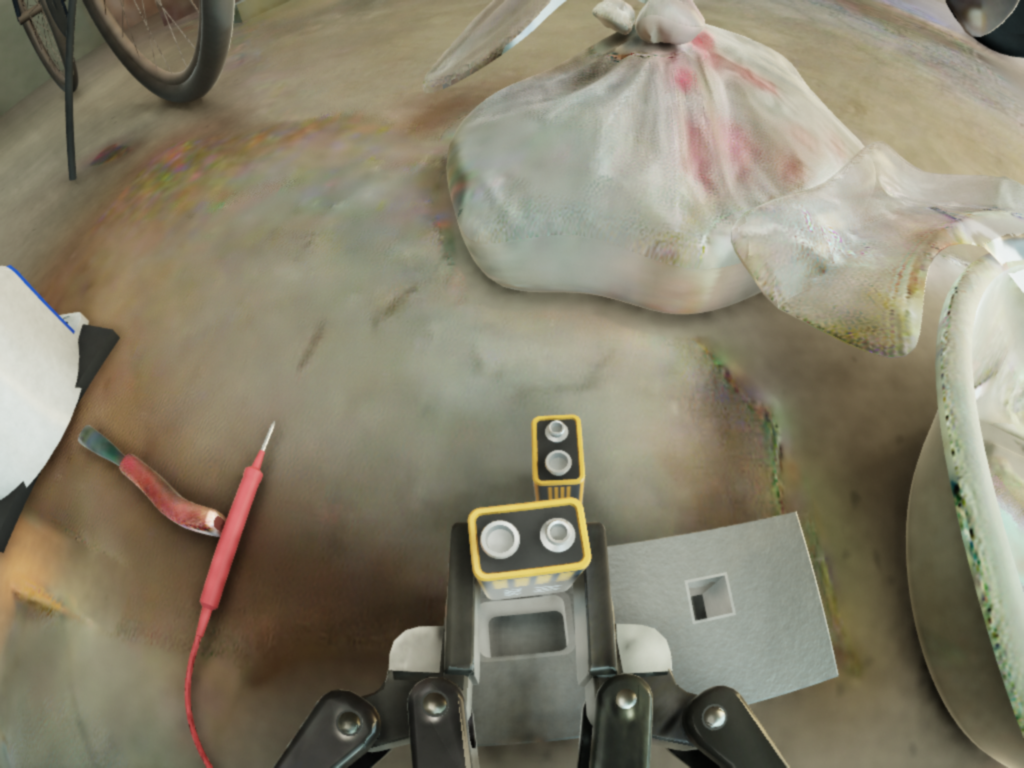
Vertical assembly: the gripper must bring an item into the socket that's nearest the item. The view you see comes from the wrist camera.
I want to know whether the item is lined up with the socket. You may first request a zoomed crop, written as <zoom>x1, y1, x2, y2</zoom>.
<zoom>340, 410, 640, 710</zoom>
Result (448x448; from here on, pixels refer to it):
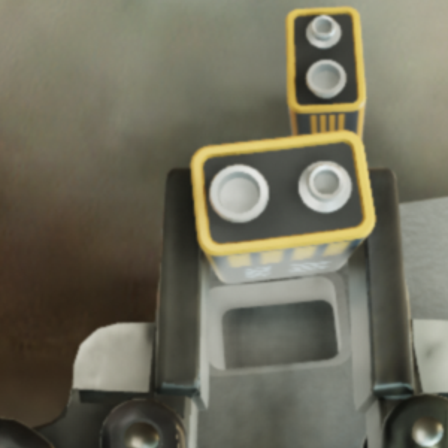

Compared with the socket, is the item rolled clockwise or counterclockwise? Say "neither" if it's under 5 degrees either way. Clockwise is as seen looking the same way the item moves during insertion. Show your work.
Across its lower end, its midline runs from (212, 244) to (341, 229)
Matched to the socket, that would run from (212, 243) to (341, 231)
So it's rolled about 2° counterclockwise
=> neither

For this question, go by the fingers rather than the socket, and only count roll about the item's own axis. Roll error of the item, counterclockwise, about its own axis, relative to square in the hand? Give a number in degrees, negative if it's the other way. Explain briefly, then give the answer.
Across its lower end, its midline runs from (212, 244) to (341, 229)
Square in the fingers, that would run from (212, 237) to (342, 236)
So it's rolled about 7° counterclockwise
=> 7

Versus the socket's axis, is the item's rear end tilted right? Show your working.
Lower end at (277, 237)
30 mm back along its center line: (280, 210)
If it were straight, that would be at (266, 193)
The difference has a component of 13.4 px right
At about 6.07 px/mm, that's 13.4 / 6.07 = 2.2 mm
Its rear end leans asin(2.2 / 30) = 4° that way, so its lower end points left
=> yes

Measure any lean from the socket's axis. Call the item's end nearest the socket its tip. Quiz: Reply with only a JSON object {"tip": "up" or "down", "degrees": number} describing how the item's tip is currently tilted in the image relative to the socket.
{"tip": "up", "degrees": 6}

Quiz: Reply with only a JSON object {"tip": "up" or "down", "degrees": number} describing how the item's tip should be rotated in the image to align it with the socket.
{"tip": "down", "degrees": 6}

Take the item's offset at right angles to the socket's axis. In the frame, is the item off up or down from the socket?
up

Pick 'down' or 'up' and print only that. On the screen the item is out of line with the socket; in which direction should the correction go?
down
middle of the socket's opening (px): (271, 323)
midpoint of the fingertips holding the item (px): (280, 189)
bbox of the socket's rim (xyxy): [203, 274, 343, 370]
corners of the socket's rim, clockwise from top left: (203, 287), (333, 274), (343, 358), (208, 370)
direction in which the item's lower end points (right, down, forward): [0.01, 0.49, 0.87]

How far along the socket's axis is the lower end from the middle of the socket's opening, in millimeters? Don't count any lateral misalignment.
Can't tell exactly from nearly end-on: about 4 to 22 mm. A side view would settle it.
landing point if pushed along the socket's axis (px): (279, 246)
